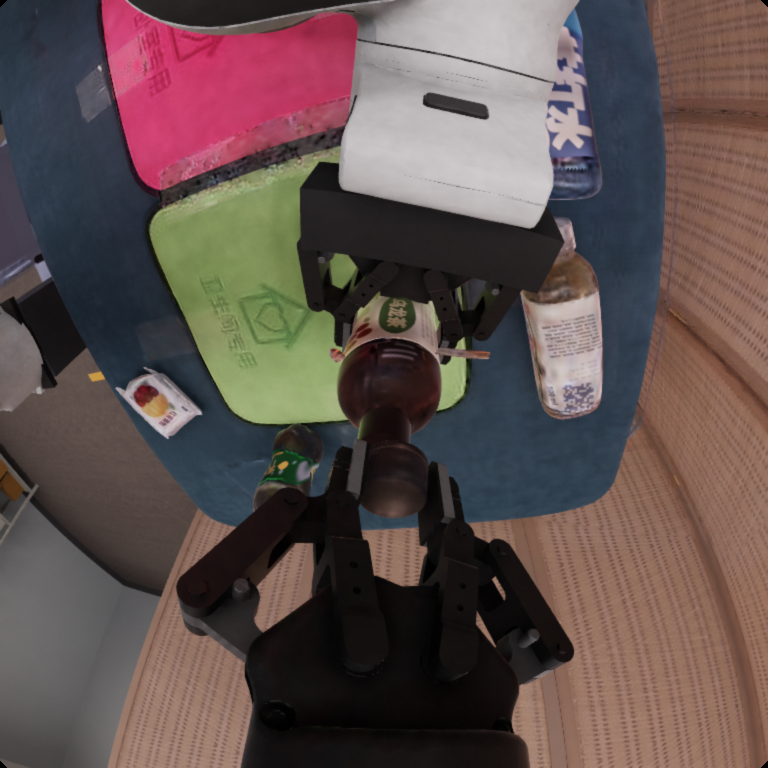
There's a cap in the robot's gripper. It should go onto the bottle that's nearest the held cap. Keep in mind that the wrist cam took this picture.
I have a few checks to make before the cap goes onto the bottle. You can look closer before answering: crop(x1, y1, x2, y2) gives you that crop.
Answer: crop(330, 380, 490, 540)
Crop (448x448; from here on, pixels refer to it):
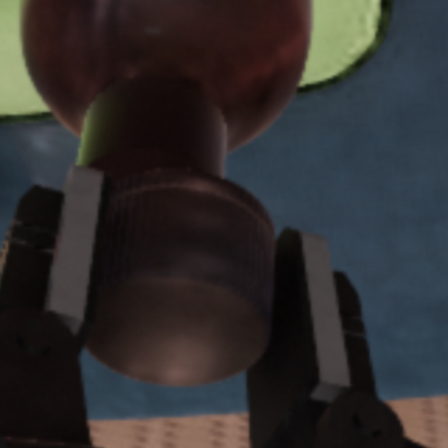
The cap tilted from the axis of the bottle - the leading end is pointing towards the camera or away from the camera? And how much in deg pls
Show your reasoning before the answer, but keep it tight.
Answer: Leading end at [181, 232]
20 mm back along its center line: [172, 324]
If it were straight, that would be at [174, 324]
The difference has a component of 0.2 px away from the camera
At about 3.59 px/mm, that's 0.2 / 3.59 = 0.1 mm
Its back end leans asin(0.1 / 20) = 0° that way
Final answer: 0 degrees
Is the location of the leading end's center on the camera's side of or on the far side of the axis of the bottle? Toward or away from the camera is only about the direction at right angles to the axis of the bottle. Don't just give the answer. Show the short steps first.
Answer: Leading end at [181, 232], bottle at [147, 203]
Gap along the axis ≈ 8.2 mm
Pushed straight on, it lands at [184, 197]
Its miss has a component of 9.4 px towards the camera
Scale that way ≈ 3.73 px/mm
Offset = 9.4 / 3.73 = 2.5 mm
Final answer: Camera's side
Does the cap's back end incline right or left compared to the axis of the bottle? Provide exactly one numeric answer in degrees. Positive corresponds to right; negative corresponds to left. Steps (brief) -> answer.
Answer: Leading end at [181, 232]
20 mm back along its center line: [172, 324]
If it were straight, that would be at [174, 324]
The difference has a component of 1.8 px left
At about 6.2 px/mm, that's 1.8 / 6.2 = 0.3 mm
Its back end leans asin(0.3 / 20) = 1° that way, so its leading end points right
Final answer: -1
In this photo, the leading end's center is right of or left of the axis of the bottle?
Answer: Right
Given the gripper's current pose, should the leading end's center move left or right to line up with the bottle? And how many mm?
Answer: Left, 6.6 mm
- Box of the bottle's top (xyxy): [71, 150, 223, 252]
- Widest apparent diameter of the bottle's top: 153 px
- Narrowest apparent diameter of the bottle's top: 102 px
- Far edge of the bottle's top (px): [143, 252]
